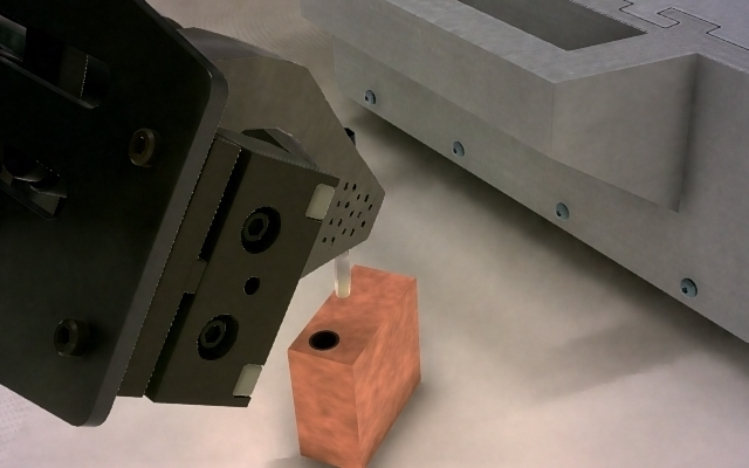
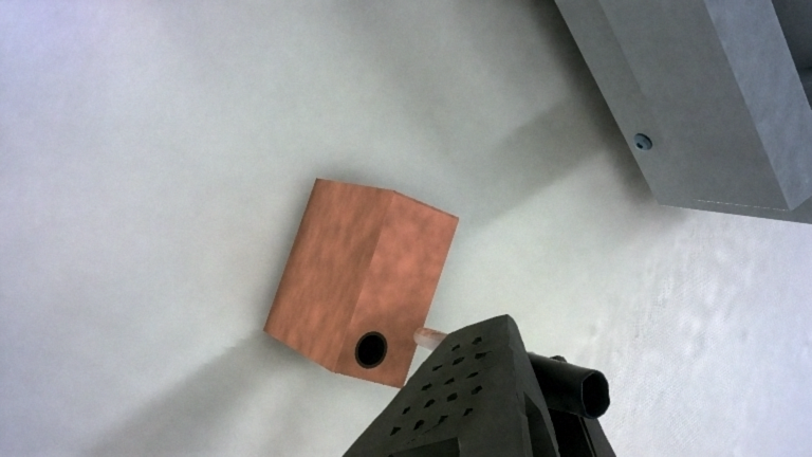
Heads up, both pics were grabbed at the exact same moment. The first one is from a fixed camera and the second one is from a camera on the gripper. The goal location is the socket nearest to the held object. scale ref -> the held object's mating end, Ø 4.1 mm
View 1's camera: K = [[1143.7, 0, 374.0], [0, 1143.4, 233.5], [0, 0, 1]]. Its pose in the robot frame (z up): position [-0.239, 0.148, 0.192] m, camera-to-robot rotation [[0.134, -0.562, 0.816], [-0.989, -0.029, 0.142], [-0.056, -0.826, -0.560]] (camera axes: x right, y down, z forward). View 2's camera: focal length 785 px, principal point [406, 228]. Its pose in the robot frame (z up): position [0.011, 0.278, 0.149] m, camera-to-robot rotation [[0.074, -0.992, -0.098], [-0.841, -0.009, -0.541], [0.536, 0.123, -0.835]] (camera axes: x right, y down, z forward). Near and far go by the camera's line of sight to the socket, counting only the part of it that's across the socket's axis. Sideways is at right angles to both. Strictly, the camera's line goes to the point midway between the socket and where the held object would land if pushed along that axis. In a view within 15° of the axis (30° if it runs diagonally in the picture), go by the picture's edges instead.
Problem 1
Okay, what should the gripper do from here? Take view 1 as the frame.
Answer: Tilt the held object's tail end 4° left and 3° towards the camera, pivoting on its leading end. Move the held object 5.5 mm left and 3.9 mm towards the camera. Then guide it straight in.
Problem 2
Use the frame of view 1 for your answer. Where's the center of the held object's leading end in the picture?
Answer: [342, 295]
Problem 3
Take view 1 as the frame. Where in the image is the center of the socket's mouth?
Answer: [324, 340]
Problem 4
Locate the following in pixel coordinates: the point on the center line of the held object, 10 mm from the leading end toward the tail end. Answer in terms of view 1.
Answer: [342, 260]
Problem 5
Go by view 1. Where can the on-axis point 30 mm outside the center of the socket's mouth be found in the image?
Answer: [313, 238]
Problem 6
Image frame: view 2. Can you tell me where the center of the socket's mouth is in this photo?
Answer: [371, 350]
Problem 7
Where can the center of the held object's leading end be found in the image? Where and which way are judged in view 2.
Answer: [418, 335]
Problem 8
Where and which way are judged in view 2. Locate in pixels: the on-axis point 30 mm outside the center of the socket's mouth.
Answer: [460, 394]
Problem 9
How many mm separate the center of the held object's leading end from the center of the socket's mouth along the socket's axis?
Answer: 9.8 mm
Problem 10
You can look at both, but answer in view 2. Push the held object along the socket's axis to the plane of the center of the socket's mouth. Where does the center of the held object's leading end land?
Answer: [392, 324]
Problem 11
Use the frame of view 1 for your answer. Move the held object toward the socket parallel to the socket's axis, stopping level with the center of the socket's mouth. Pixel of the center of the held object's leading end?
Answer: [345, 327]
